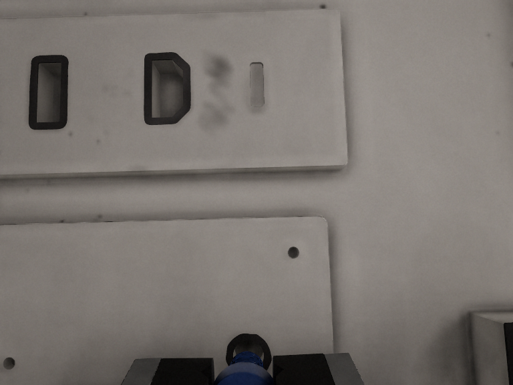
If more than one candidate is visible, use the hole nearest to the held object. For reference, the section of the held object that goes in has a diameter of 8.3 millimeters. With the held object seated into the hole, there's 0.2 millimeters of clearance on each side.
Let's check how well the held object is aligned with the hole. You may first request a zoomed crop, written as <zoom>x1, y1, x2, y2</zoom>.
<zoom>190, 285, 290, 385</zoom>
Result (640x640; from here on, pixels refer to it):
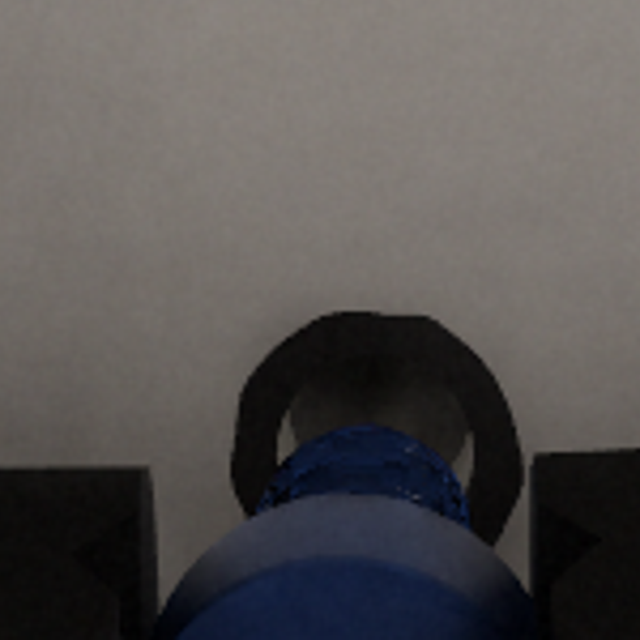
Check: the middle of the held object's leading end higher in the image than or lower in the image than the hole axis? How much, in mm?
higher, 2.2 mm
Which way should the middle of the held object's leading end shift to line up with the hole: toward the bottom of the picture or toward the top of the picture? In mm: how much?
down, 2.2 mm
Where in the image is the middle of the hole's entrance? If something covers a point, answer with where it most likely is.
[375, 456]
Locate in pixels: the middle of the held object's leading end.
[364, 534]
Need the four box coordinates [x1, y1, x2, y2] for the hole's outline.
[276, 353, 474, 559]
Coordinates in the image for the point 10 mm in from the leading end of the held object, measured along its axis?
[357, 609]
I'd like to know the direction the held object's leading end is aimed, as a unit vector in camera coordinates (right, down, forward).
[0.00, 0.14, 0.99]
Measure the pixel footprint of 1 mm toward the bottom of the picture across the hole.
23.2
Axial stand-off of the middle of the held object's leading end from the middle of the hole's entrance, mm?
Unclear when looking along the axis: about 14 to 29 mm. A look from the side would settle it.
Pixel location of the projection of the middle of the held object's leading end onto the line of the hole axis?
[360, 595]
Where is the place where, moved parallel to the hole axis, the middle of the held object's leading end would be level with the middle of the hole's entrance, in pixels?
[377, 406]
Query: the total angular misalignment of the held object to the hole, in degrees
1°
